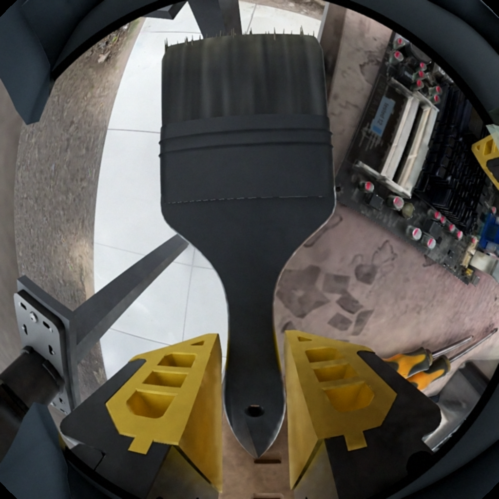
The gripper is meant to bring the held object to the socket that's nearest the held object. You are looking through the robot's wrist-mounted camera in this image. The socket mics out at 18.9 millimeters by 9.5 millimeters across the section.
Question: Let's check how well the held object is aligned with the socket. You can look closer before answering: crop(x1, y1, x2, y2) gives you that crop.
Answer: crop(210, 399, 310, 499)
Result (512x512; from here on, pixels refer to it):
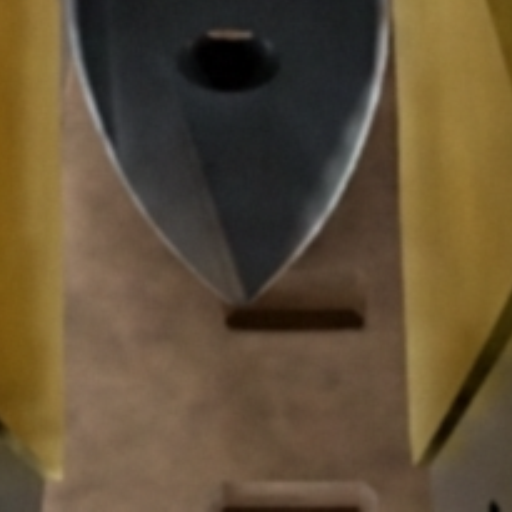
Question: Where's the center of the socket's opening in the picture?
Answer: (295, 300)
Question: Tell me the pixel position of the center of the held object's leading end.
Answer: (240, 291)
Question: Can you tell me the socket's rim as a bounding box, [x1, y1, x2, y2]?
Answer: [217, 267, 373, 330]
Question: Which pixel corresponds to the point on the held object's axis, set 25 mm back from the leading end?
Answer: (235, 187)
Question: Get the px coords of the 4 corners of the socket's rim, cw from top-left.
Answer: (221, 268), (371, 267), (373, 329), (217, 330)
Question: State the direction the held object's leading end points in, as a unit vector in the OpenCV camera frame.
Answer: [0.04, 0.99, 0.17]
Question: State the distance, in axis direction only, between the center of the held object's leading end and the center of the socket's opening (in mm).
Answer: 5
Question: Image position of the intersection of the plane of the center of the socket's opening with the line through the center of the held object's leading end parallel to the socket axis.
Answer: (240, 306)
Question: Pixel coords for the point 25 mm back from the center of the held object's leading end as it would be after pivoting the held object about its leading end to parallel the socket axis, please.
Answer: (236, 208)
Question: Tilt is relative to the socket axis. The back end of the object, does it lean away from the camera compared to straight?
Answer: Yes
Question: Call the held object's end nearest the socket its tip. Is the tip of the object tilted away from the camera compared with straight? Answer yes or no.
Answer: no
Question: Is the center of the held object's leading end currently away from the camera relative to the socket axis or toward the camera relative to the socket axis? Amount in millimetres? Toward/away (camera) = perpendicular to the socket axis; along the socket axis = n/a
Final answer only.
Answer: 1 mm toward
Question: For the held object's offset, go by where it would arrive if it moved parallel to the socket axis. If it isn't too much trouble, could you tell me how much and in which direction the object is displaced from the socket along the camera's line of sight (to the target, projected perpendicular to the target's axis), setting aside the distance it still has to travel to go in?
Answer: 1 mm toward the camera
